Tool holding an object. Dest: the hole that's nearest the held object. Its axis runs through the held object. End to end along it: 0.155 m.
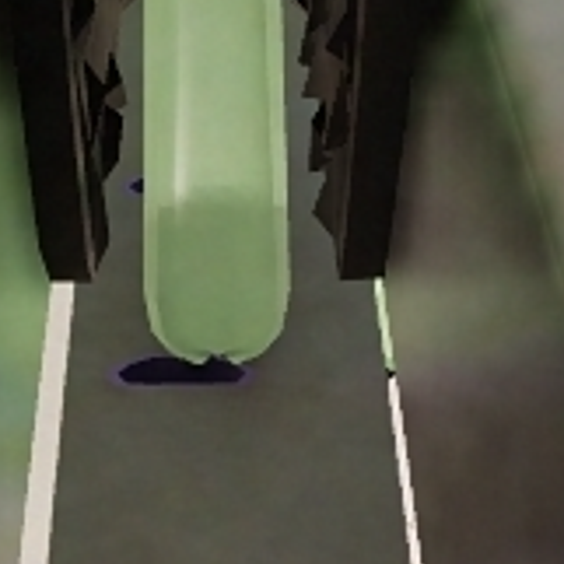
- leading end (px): (217, 356)
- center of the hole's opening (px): (181, 370)
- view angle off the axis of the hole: 36.5°
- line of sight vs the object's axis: 36.2°
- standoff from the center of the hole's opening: 16.2 mm
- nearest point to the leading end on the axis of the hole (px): (177, 290)
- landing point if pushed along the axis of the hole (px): (218, 433)
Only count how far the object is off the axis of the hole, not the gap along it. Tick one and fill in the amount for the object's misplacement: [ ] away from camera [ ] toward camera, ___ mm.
Toward camera, 10.2 mm
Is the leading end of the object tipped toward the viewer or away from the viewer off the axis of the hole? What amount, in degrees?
away, 0.9°
